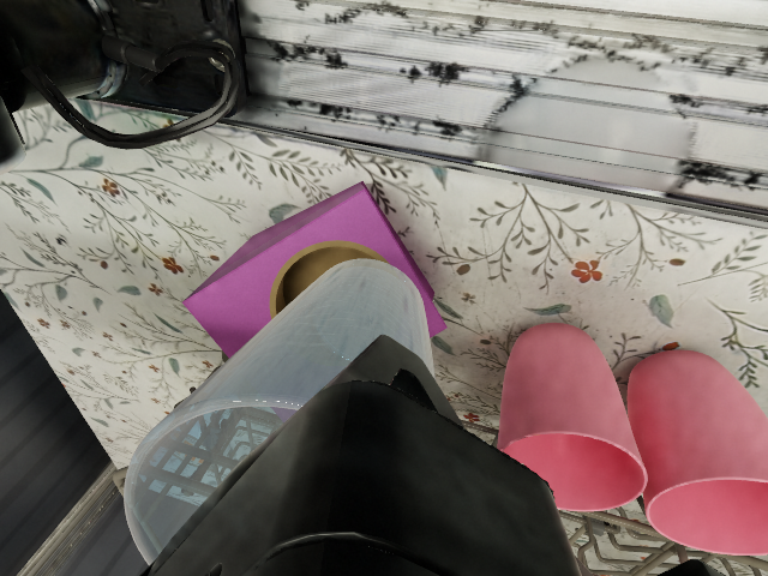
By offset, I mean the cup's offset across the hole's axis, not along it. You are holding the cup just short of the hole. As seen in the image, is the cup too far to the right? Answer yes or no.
Yes
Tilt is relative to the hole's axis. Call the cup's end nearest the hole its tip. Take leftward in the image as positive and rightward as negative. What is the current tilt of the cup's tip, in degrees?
-13°
